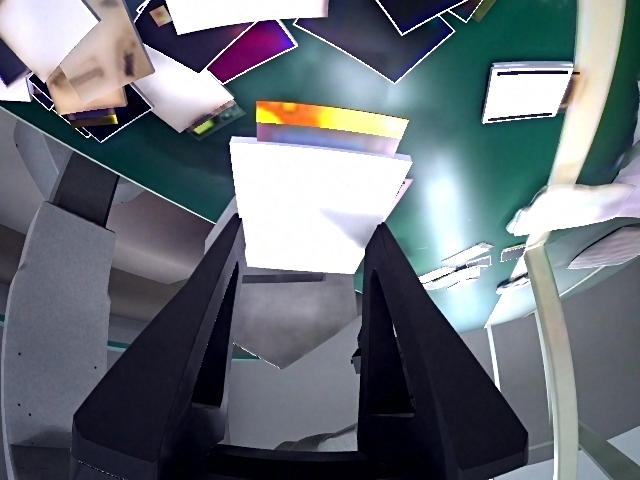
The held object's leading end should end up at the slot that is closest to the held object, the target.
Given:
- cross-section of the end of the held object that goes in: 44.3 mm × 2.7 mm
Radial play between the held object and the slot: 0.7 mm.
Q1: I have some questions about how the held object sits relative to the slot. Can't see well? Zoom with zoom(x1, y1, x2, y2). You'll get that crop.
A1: zoom(170, 90, 430, 350)
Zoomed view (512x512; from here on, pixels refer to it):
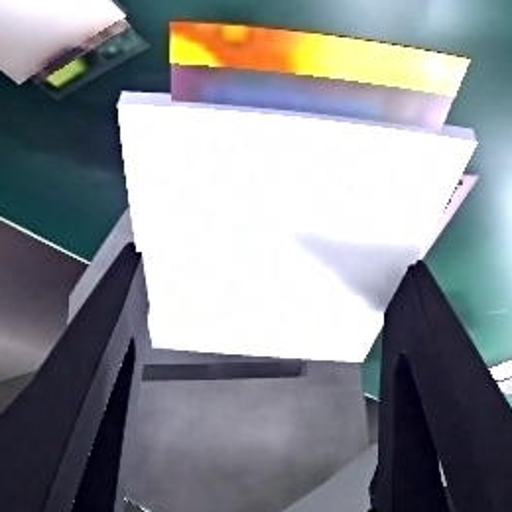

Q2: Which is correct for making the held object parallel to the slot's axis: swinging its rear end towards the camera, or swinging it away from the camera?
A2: Towards

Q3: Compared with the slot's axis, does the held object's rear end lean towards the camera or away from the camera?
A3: Away

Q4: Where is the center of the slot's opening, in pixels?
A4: (213, 371)

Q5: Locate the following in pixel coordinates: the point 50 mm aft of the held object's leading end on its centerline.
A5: (291, 186)

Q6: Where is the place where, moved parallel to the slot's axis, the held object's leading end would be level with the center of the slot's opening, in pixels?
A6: (252, 378)

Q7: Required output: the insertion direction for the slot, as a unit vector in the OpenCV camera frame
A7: [-0.14, 0.42, 0.90]

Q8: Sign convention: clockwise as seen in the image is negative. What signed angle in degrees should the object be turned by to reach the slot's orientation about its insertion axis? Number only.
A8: 6

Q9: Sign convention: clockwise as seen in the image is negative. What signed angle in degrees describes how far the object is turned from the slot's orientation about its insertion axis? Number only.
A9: -6

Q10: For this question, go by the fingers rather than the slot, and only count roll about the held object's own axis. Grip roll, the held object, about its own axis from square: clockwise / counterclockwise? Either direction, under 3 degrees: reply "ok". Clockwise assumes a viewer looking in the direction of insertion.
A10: ok

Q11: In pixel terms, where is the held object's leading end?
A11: (258, 350)

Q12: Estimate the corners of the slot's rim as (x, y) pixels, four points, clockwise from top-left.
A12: (119, 364), (306, 360), (307, 376), (118, 381)

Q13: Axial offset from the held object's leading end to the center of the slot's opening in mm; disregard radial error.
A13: 20.5 mm

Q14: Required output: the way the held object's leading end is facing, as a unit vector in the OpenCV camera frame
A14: [-0.14, 0.52, 0.84]

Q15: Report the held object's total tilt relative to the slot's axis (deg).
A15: 7 degrees
